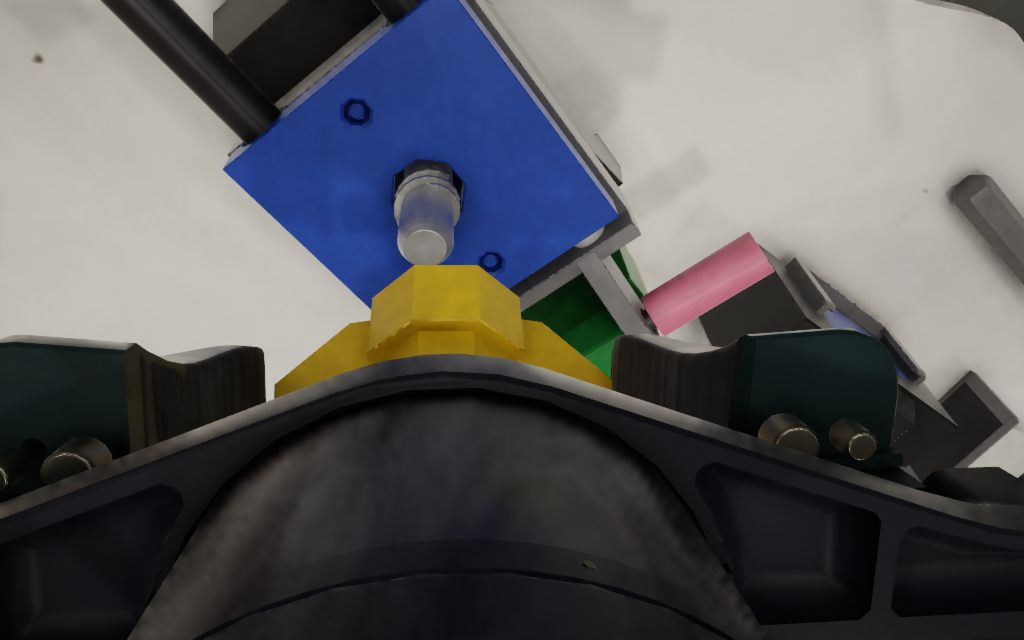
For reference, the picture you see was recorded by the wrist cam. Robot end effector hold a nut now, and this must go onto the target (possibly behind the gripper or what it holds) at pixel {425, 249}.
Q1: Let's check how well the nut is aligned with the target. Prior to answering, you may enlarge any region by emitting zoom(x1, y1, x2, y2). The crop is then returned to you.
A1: zoom(340, 160, 620, 440)
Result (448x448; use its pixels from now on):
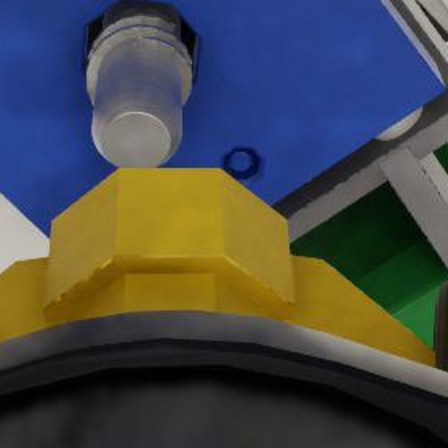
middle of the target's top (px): (136, 142)
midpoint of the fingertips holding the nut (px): (170, 367)
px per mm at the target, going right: 5.8
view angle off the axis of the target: 30°
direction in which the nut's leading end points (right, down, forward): [-0.06, -0.71, 0.71]
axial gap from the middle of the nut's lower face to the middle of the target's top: 37.0 mm
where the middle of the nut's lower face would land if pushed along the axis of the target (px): (170, 130)
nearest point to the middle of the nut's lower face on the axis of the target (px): (131, 265)
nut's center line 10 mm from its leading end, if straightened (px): (170, 291)
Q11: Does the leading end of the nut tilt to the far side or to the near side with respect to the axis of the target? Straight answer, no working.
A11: near side
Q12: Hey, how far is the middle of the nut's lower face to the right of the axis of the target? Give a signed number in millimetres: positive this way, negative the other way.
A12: +5.8
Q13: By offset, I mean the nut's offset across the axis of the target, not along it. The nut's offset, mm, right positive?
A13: 5.8 mm
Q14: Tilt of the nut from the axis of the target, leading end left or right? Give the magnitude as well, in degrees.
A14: 0°
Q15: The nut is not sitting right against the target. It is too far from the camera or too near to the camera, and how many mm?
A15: Too near to the camera, by 2.7 mm.
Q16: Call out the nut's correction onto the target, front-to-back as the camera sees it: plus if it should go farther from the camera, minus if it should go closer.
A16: +2.7 mm
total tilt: 10°
